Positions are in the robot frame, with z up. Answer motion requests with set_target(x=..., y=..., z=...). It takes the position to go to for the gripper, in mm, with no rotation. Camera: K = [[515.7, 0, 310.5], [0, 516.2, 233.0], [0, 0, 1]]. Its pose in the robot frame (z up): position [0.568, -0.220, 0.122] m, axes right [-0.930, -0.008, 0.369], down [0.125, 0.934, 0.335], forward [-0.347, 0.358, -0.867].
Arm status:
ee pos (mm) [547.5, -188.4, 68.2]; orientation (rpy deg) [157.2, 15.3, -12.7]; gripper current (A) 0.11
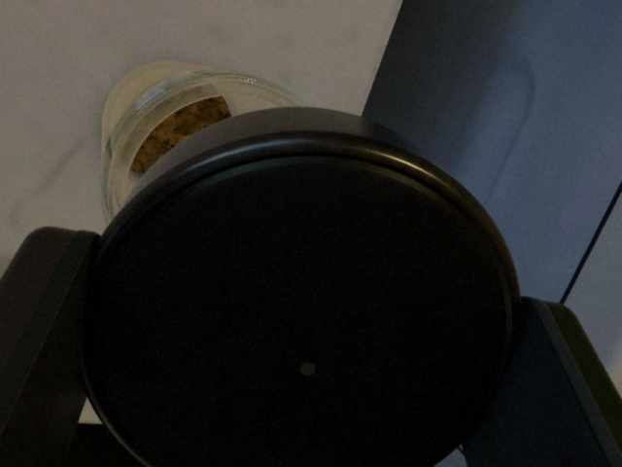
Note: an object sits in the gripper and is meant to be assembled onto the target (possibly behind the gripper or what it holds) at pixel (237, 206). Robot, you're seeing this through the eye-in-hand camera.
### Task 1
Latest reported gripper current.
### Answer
0.11 A

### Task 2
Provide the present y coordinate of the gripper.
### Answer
-188.4 mm
